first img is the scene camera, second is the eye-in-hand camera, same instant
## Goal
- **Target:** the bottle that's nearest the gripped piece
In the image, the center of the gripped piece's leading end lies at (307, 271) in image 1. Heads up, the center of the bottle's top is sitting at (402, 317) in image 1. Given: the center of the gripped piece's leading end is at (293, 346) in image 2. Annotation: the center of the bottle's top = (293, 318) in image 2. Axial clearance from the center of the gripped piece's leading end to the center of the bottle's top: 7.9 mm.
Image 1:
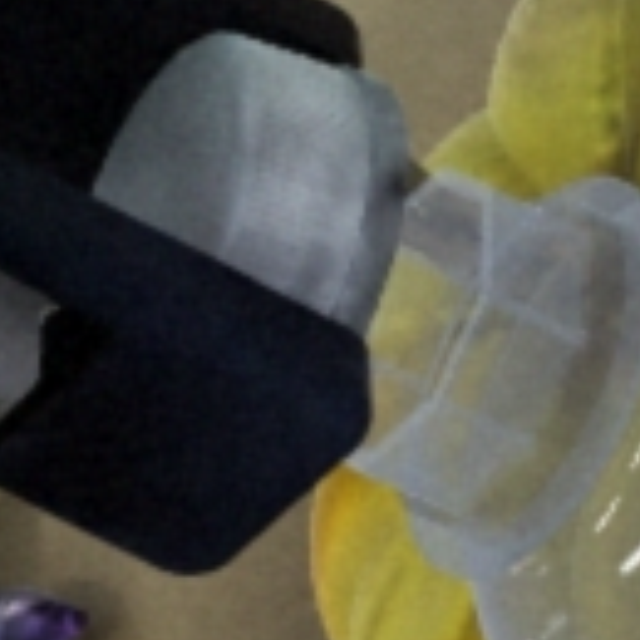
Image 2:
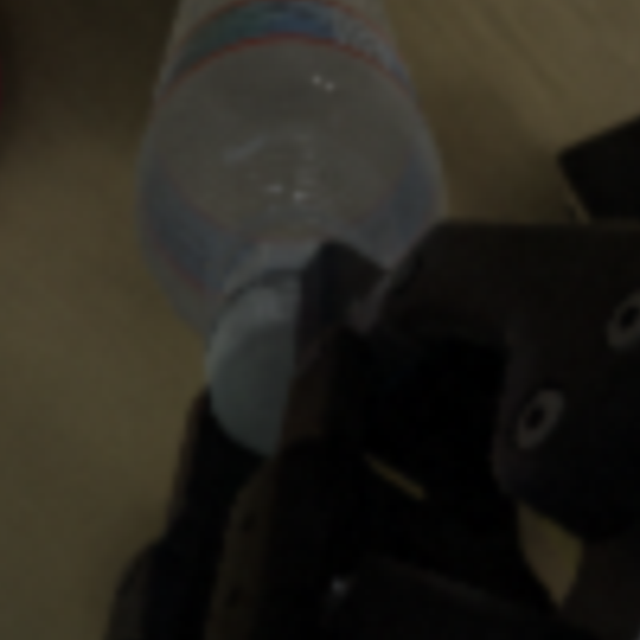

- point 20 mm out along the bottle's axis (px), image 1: (165, 210)
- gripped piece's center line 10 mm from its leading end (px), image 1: (182, 225)
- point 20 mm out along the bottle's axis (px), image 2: (296, 384)
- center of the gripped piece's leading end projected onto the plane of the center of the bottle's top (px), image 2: (292, 322)
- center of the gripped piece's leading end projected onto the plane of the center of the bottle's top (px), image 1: (400, 313)
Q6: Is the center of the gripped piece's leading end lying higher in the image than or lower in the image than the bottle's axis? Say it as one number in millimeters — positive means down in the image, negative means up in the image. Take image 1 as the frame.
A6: -0.2
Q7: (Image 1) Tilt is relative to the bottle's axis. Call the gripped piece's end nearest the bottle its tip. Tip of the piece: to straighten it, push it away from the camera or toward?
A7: Away
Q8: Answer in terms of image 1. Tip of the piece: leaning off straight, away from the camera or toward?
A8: Toward
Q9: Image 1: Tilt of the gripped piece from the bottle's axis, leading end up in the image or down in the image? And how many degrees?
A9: up, 4°
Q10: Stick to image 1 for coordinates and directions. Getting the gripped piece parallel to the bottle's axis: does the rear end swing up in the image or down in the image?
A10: up
